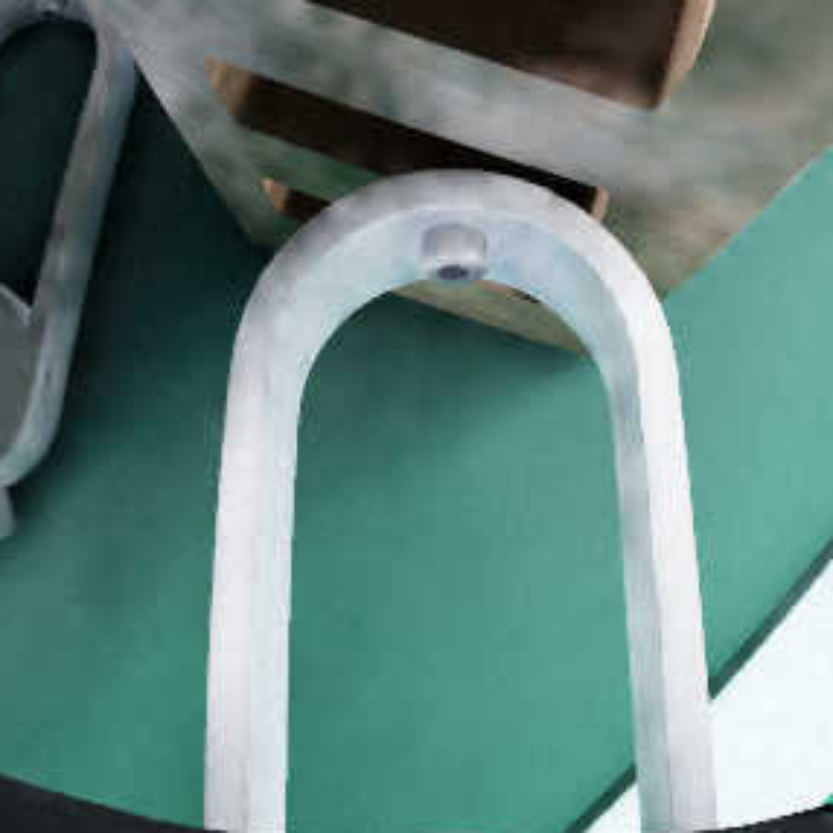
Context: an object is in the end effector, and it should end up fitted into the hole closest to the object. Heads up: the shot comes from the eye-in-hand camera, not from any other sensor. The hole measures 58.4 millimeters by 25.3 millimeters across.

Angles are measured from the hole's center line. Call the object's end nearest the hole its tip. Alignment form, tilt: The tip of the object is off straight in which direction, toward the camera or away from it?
The tip is off straight by 15° away from the camera.
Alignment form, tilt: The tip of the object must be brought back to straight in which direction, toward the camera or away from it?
The tip must be brought back 15° toward the camera.
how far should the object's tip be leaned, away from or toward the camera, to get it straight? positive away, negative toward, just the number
-15°
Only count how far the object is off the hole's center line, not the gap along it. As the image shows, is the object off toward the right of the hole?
Yes
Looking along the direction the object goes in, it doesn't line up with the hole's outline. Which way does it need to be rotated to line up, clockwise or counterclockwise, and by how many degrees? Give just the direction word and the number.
clockwise 4
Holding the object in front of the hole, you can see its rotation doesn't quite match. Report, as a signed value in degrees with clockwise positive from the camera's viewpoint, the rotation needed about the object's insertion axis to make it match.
+4 degrees
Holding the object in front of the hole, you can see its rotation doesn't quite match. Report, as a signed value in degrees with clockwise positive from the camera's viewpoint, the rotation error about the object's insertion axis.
-4 degrees
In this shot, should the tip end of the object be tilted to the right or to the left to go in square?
It should be tilted to the right.
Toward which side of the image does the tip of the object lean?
Left
